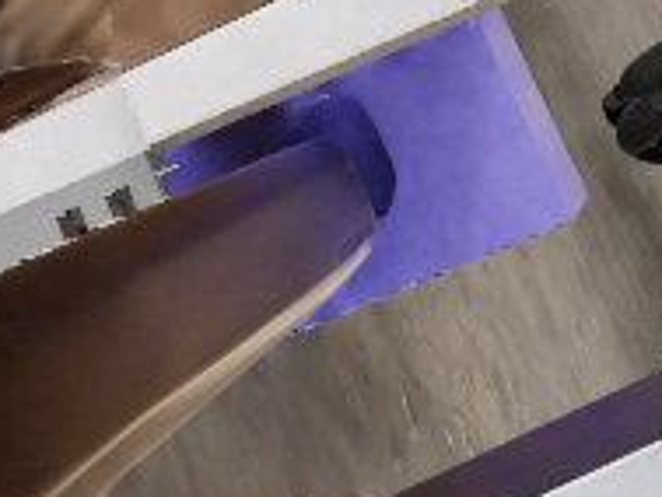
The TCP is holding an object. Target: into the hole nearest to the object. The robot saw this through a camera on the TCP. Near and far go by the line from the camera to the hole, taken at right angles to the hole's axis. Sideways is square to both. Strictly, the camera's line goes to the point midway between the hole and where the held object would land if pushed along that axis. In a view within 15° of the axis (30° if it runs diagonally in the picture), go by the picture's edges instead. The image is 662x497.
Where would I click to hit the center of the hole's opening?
(339, 161)
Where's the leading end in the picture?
(324, 204)
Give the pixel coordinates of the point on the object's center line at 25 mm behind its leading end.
(301, 218)
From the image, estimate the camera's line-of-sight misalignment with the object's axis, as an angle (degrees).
13
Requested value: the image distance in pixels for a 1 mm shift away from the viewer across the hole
4.1
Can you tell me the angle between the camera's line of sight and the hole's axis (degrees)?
17
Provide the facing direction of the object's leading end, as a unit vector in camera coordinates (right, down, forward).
[0.24, 0.10, 0.97]
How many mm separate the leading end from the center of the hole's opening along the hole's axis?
Hard to tell at this size: about 0 to 28 mm. A closer look would settle it.
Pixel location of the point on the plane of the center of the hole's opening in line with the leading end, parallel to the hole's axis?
(325, 203)
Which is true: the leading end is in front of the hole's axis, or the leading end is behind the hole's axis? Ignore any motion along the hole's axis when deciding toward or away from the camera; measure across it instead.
behind
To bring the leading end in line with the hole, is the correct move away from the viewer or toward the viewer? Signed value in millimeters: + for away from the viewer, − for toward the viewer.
-7.9
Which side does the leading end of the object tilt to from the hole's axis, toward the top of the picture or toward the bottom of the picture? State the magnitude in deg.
0°
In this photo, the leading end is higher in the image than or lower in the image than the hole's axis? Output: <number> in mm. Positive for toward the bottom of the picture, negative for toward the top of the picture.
6.7
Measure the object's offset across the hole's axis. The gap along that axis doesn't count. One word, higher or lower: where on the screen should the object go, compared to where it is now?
higher
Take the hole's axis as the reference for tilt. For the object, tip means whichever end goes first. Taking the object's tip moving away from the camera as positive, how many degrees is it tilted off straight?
5°
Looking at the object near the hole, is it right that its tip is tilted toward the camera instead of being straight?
No
